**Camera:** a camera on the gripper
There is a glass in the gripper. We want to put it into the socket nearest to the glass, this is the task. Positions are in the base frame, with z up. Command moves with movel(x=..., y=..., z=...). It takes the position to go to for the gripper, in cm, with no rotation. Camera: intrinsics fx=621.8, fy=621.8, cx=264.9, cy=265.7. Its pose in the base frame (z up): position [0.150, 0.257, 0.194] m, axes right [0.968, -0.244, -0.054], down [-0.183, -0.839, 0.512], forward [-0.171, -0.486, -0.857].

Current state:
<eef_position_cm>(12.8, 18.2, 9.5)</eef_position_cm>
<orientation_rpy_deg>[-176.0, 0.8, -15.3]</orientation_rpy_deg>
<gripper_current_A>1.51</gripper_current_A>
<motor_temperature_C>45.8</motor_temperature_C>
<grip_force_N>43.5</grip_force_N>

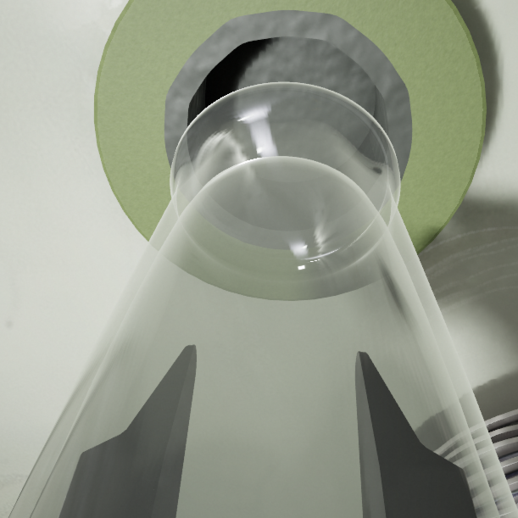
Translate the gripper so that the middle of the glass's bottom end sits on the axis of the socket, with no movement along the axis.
movel(x=12.8, y=18.2, z=9.5)
